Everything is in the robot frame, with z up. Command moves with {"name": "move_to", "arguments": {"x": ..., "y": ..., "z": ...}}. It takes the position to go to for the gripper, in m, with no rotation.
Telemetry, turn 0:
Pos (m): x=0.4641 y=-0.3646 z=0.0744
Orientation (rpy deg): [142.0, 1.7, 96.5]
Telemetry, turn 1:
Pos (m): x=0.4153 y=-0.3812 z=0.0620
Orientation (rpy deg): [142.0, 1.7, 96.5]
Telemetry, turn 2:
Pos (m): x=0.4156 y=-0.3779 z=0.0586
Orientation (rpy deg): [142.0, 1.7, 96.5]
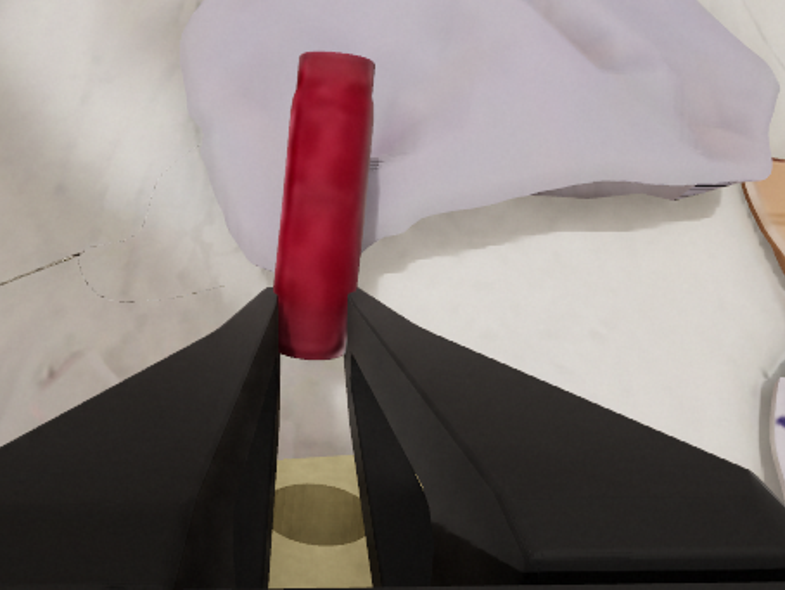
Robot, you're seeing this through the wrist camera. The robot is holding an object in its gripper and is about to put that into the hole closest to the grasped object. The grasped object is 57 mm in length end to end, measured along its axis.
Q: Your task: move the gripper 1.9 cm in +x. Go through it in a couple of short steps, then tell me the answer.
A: Now at x=0.4156 y=-0.3779 z=0.0586
Move by x=0.0190 y=0.0000 z=0.0000
x: 0.4156 + 0.0190 = 0.4346
y: -0.3779 + 0.0000 = -0.3779
z: 0.0586 + 0.0000 = 0.0586
Answer: {"name": "move_to", "arguments": {"x": 0.4346, "y": -0.3779, "z": 0.0586}}
